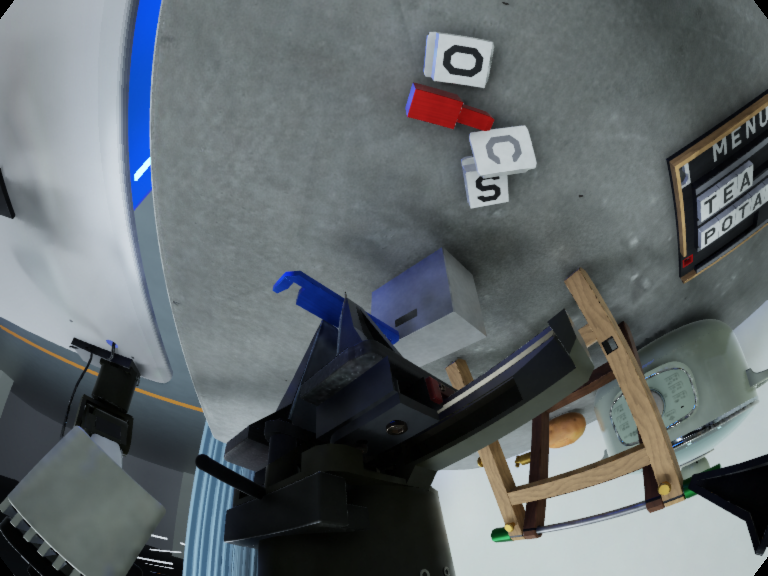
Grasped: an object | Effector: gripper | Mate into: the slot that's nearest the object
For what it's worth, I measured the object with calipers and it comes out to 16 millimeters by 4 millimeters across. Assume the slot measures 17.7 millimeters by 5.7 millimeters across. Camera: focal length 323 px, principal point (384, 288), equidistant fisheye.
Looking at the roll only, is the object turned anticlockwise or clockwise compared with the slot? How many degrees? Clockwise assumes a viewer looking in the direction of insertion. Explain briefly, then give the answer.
Across its leading end, its midline runs from (384, 348) to (400, 337)
Matched to the slot, that would run from (384, 346) to (400, 338)
So it's rolled about 12° anticlockwise
=> anticlockwise, 12 deg
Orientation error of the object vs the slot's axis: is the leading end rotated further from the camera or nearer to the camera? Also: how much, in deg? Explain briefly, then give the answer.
Leading end at (392, 342)
50 mm back along its center line: (325, 304)
If it were straight, that would be at (325, 305)
The difference has a component of 0.2 px nearer to the camera
At about 0.85 px/mm, that's 0.2 / 0.85 = 0.2 mm
Its tail end leans asin(0.2 / 50) = 0° that way
=> 0 deg
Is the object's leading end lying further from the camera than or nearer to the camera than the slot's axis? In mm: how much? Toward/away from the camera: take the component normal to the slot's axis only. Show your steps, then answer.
Leading end at (392, 342), slot at (405, 318)
Gap along the axis ≈ 2.6 mm
Pushed straight in, it lands at (395, 344)
Its miss has a component of 4.6 px nearer to the camera
Scale that way ≈ 1.05 px/mm
Offset = 4.6 / 1.05 = 4.4 mm
=> nearer, 4.4 mm
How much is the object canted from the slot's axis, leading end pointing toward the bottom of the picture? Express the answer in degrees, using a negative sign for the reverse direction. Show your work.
Leading end at (392, 342)
50 mm back along its center line: (325, 304)
If it were straight, that would be at (325, 305)
The difference has a component of 0.8 px toward the top of the picture
At about 1.97 px/mm, that's 0.8 / 1.97 = 0.4 mm
Its tail end leans asin(0.4 / 50) = 0° that way
=> 0
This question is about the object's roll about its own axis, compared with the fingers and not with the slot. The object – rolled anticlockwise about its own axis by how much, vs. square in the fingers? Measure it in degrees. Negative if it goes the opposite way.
-2
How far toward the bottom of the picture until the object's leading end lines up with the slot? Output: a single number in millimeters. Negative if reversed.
-16.9
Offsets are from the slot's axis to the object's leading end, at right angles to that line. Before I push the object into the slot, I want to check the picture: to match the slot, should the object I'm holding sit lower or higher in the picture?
higher
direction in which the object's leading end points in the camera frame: [0.69, 0.48, 0.54]
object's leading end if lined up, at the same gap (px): (403, 316)
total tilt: 1 deg
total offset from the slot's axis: 17.5 mm
